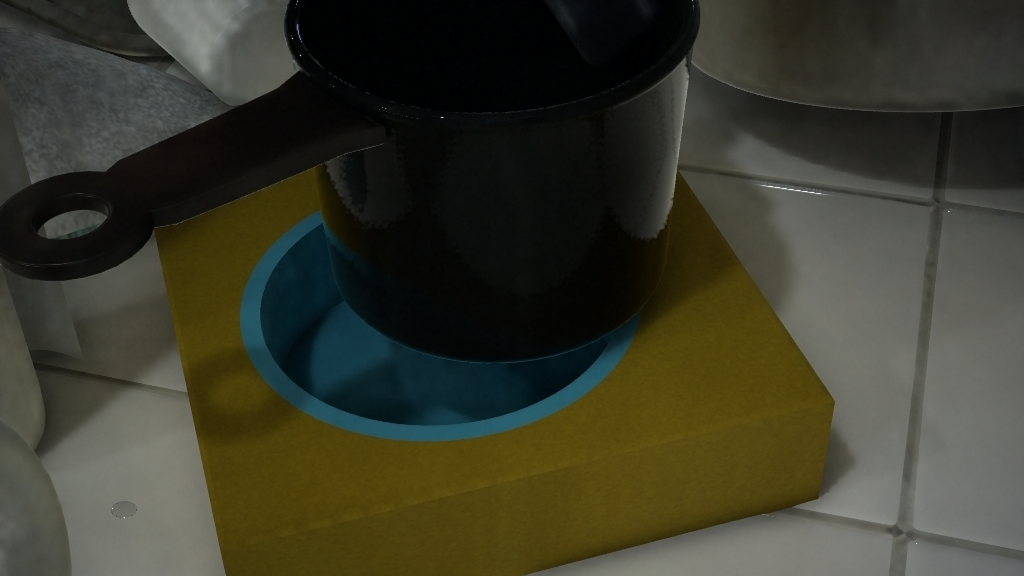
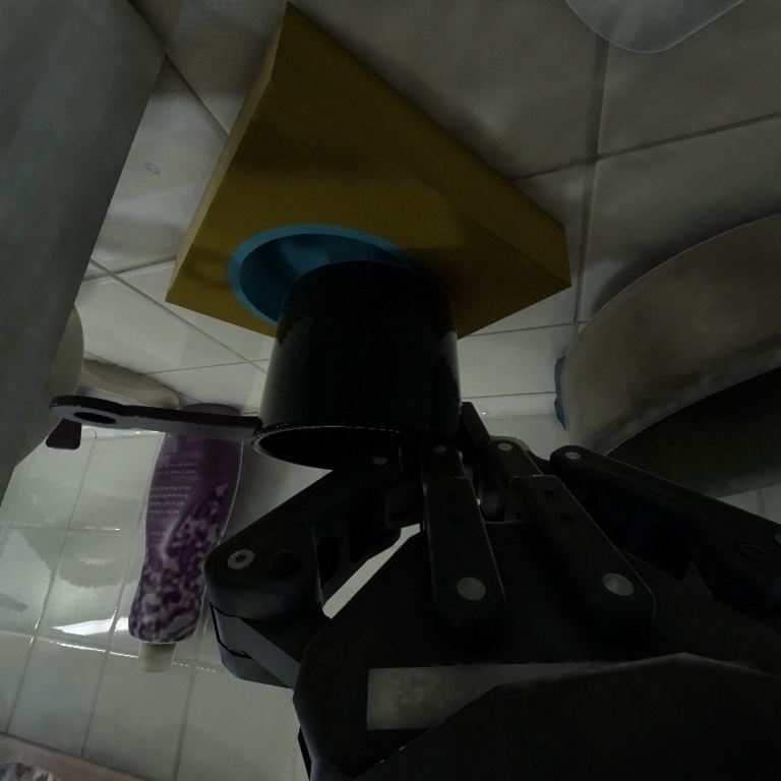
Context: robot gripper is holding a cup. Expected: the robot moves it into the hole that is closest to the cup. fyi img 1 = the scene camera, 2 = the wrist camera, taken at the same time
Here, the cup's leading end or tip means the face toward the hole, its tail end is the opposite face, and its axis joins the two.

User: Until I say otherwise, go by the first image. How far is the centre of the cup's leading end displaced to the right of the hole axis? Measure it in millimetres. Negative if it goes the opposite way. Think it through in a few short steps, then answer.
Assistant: Leading end at (499, 260), hole at (441, 296)
Gap along the axis ≈ 2.3 mm
Pushed straight in, it lands at (499, 268)
Its miss has a component of 59.5 px to the right
Scale that way ≈ 4.72 px/mm
Offset = 59.5 / 4.72 = 12.6 mm
Answer: +12.6

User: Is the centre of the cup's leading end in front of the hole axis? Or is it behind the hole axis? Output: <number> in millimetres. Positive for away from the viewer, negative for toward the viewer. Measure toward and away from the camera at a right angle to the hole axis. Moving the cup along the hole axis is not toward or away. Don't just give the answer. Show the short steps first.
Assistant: The first image: leading end at (499, 260), hole at (441, 296)
The second image: leading end at (370, 310), hole at (335, 297)
Let g be the gap along the axis, d the offset away from the first image's camera, and s the offset to the right in the first image
s ≈ 12.6 mm
In the first image it looks 6.9 mm out along the axis: 0.76 g + 0.65 d - 0.02 s = 6.9
In the second image it looks 3.0 mm out along the axis: 0.85 g - 0.4 d + 0.35 s = 3.0
Solving: g = 2.3 mm, d = 8.3 mm
Answer: +8.3

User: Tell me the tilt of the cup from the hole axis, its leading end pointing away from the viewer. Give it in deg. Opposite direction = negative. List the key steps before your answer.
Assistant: If it were straight, the cup would be seen about 51° from end-on
It's seen about 51° from end-on
Its tail end leans 51 - 51 = 0°
Answer: 0
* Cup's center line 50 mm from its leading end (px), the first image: (491, 56)
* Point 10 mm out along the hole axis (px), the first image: (439, 259)
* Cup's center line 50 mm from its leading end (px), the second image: (362, 424)
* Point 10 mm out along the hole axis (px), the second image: (332, 319)
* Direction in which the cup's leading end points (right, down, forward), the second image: [0.04, -0.93, 0.36]
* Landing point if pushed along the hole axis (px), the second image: (370, 305)
